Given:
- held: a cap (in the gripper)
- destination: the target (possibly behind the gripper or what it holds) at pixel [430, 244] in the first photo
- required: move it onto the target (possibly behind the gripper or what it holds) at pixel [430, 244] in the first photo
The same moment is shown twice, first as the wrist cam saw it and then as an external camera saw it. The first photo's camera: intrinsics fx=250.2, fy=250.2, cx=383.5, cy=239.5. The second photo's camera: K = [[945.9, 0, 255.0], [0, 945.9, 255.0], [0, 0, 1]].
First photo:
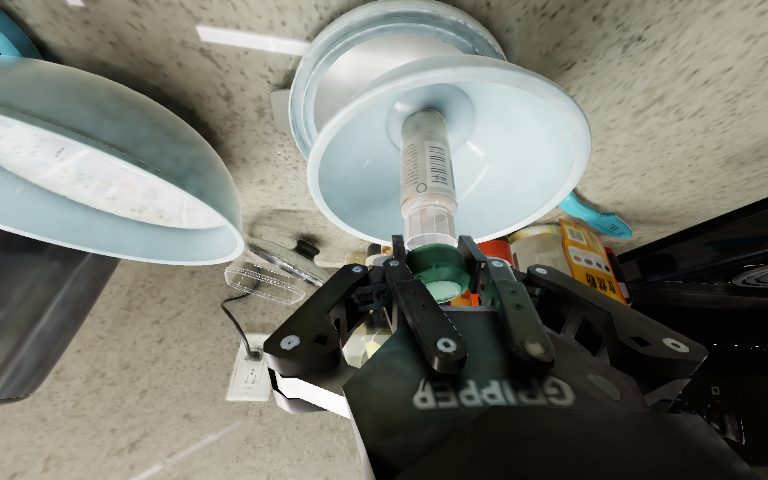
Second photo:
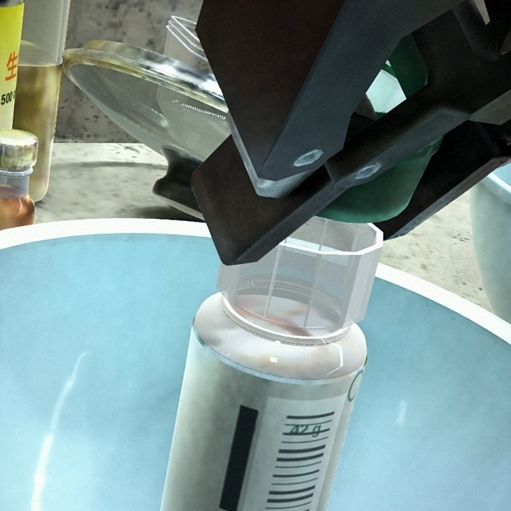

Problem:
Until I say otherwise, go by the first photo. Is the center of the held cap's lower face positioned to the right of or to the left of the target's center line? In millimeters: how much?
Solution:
Left, 0.1 mm
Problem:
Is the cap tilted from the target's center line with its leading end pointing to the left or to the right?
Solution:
Left
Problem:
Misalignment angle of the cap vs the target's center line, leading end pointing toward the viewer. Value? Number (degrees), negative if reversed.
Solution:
-14
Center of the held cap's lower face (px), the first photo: x=431, y=261
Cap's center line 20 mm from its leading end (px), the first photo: x=437, y=288
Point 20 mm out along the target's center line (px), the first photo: x=432, y=273
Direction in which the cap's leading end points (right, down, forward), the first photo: [-0.06, -0.75, 0.66]
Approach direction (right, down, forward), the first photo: [0.03, -0.90, 0.44]
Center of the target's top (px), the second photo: x=307, y=222
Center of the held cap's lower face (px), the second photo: x=320, y=168
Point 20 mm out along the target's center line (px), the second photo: x=327, y=134
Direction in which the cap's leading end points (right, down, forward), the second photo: [-0.28, 0.76, 0.59]
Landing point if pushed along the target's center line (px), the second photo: x=308, y=222
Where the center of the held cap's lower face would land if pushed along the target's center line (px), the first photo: x=430, y=244
